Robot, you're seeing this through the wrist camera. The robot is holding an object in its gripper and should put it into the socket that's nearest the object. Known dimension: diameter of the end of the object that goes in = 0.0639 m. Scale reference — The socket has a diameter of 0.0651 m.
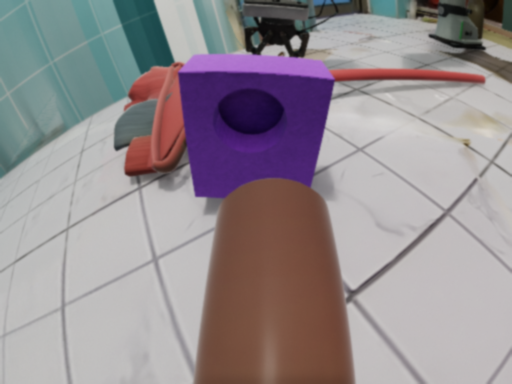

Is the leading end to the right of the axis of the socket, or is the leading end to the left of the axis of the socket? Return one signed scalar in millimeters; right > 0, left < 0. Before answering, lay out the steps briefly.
Leading end at (273, 217), socket at (249, 122)
Gap along the axis ≈ 104.6 mm
Pushed straight in, it lands at (269, 125)
Its miss has a component of 20.3 px right
Scale that way ≈ 1.14 px/mm
Offset = 20.3 / 1.14 = 17.8 mm
Answer: 17.8
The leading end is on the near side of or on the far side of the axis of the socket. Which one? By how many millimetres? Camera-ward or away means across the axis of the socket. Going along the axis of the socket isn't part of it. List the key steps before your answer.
Leading end at (273, 217), socket at (249, 122)
Gap along the axis ≈ 104.6 mm
Pushed straight in, it lands at (269, 125)
Its miss has a component of 2.3 px to the far side
Scale that way ≈ 0.98 px/mm
Offset = 2.3 / 0.98 = 2.3 mm
Answer: 2.3 mm to the far side
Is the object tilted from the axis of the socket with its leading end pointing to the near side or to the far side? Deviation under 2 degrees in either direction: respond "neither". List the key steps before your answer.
Leading end at (273, 217)
50 mm back along its center line: (274, 299)
If it were straight, that would be at (274, 299)
The difference has a component of 0.6 px to the near side
At about 0.79 px/mm, that's 0.6 / 0.79 = 0.8 mm
Its tail end leans asin(0.8 / 50) = 1° that way, so its leading end points to the far side
Answer: neither
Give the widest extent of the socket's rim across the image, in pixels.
74
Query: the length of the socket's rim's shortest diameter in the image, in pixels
64
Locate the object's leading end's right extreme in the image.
(325, 218)
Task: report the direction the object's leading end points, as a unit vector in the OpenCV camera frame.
[0.03, -0.69, 0.72]
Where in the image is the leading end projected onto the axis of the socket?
(242, 214)
